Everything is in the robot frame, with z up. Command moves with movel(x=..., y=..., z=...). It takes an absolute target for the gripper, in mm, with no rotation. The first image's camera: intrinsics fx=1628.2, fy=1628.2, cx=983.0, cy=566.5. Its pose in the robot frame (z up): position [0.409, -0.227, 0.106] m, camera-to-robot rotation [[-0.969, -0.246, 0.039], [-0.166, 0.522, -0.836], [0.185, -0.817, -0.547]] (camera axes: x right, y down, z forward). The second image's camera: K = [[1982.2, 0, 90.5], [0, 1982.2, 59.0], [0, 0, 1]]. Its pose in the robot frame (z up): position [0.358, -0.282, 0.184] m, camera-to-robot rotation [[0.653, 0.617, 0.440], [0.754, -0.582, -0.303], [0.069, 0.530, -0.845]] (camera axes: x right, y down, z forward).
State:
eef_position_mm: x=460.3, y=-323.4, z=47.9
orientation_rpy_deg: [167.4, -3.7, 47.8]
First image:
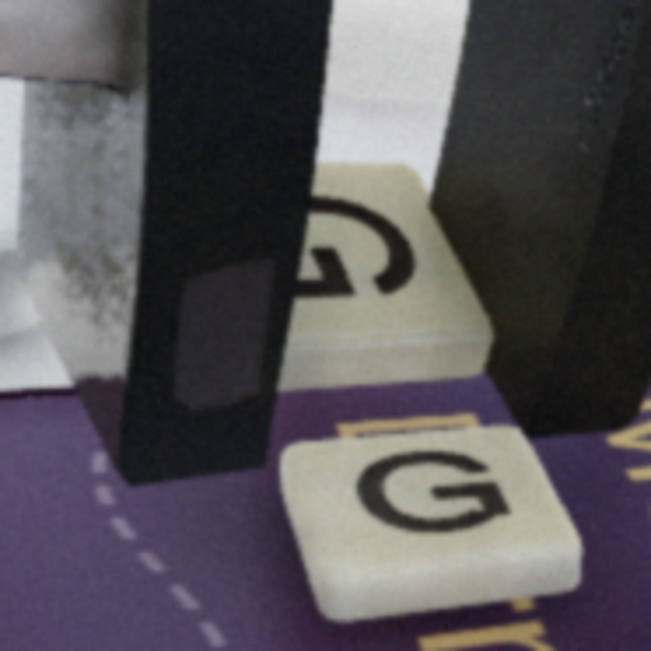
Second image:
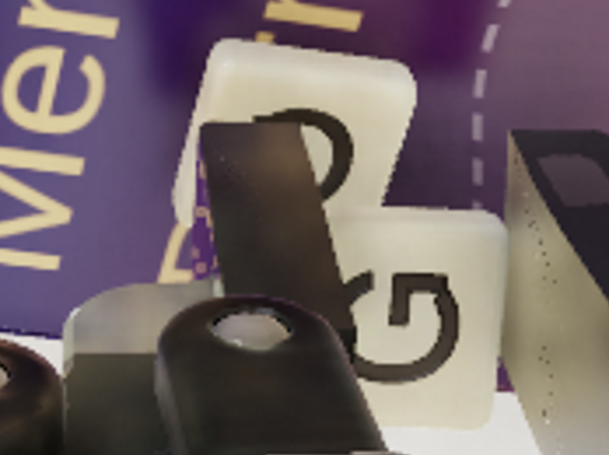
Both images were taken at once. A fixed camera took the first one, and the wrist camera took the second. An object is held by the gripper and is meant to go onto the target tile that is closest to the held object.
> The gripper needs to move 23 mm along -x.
movel(x=437.3, y=-323.4, z=47.9)

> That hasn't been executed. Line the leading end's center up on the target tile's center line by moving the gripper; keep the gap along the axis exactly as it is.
movel(x=452.2, y=-324.1, z=47.9)
